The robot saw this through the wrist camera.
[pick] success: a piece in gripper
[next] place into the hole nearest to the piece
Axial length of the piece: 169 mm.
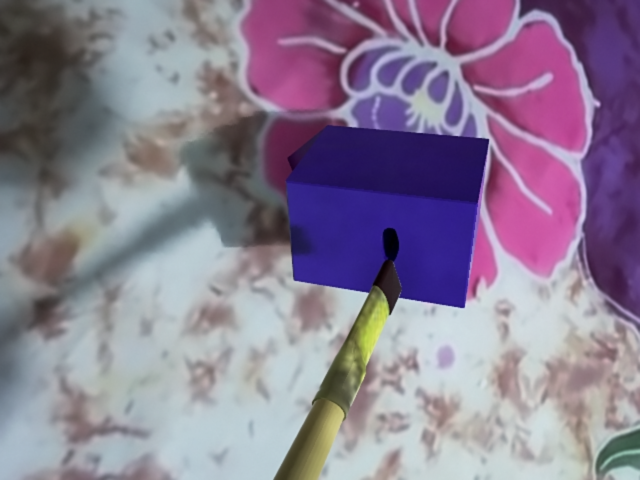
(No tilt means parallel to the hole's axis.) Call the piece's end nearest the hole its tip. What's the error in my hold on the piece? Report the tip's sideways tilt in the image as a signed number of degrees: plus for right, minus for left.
4°
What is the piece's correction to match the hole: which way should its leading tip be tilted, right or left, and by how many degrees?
Left, 4 degrees
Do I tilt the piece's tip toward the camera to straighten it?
No.
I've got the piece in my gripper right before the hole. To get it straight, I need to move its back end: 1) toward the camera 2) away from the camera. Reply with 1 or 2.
1
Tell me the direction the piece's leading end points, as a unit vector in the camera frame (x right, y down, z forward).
[0.39, -0.60, 0.70]
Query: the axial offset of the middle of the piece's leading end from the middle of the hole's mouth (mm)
16.8 mm
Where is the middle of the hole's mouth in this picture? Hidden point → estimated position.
(389, 245)
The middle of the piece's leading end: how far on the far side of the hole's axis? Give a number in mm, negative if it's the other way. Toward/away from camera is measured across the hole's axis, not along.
-4.3
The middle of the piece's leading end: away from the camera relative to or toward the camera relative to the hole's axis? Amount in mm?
Toward, 4.3 mm
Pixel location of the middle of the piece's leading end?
(393, 274)
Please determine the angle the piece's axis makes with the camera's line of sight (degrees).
45°
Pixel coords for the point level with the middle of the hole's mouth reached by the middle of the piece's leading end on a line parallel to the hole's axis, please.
(406, 237)
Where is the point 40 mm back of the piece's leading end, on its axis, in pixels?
(330, 405)
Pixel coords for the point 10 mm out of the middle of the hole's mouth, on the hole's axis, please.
(381, 266)
